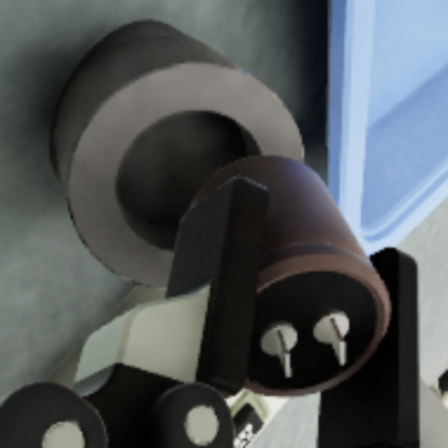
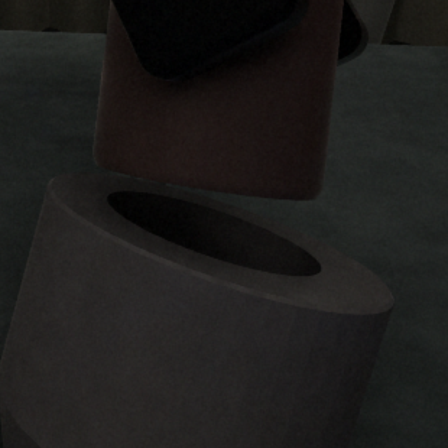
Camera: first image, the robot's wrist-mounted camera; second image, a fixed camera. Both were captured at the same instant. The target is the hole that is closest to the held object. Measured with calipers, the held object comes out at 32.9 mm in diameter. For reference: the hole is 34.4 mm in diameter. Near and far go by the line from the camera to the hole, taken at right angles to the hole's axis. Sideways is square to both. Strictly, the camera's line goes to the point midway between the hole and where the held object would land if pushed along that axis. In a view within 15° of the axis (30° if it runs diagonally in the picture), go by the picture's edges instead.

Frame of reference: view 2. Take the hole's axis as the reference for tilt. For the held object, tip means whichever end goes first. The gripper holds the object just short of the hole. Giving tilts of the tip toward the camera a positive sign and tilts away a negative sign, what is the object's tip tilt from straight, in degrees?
+4.5°
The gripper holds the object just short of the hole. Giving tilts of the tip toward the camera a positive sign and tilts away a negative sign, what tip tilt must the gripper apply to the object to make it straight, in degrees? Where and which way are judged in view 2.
-4.5°
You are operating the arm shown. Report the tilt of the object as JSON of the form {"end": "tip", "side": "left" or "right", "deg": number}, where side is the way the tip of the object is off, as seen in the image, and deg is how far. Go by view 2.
{"end": "tip", "side": "right", "deg": 9.0}
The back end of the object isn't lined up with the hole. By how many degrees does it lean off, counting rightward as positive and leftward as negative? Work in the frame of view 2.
-9.0°
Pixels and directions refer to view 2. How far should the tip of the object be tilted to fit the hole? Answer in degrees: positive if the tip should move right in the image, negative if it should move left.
-9.0°
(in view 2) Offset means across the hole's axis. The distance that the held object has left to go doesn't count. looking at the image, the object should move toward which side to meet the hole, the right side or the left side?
the right side
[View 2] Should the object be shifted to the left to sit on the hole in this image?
No
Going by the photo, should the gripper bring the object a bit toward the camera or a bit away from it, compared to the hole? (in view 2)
A bit away from the camera, 13 mm.
